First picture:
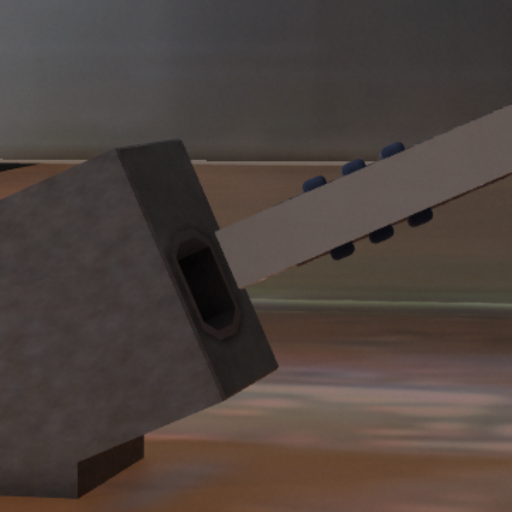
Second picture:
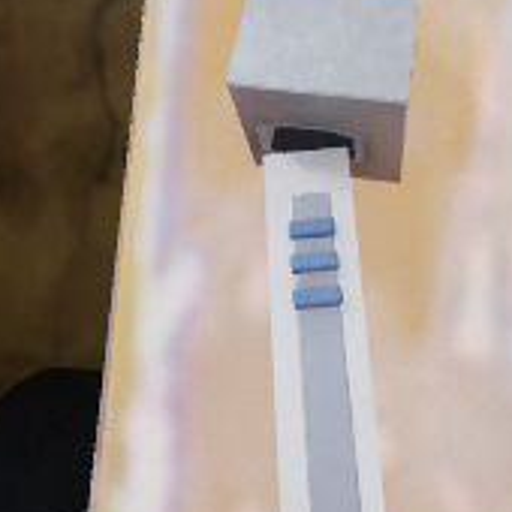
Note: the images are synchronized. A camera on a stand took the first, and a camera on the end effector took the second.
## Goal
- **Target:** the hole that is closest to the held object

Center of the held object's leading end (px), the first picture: (228, 261)
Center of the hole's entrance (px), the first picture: (206, 283)
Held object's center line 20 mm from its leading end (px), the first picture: (339, 213)
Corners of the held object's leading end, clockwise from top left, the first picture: (214, 231), (218, 235), (242, 289), (238, 288)
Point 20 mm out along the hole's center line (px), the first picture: (314, 236)
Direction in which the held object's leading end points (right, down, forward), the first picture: [-0.92, 0.39, 0.00]
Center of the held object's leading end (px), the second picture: (306, 160)
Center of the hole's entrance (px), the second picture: (310, 144)
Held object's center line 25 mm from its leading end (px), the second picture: (316, 269)
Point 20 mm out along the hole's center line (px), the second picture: (296, 226)
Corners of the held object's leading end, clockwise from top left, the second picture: (263, 155), (347, 146), (348, 164), (268, 172)
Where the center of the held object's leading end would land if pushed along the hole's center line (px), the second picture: (310, 140)
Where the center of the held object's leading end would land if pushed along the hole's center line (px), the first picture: (202, 272)
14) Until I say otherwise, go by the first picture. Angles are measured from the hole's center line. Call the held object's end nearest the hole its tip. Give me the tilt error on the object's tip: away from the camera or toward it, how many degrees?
Toward the camera, 14°
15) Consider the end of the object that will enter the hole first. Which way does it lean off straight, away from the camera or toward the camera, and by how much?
Toward the camera, 14°
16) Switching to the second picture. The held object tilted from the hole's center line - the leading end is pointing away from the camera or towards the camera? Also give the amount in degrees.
2° away
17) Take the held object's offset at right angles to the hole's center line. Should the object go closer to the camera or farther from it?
Farther
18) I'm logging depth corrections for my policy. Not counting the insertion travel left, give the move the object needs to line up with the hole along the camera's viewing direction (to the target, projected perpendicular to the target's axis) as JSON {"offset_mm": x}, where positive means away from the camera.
{"offset_mm": 1.9}
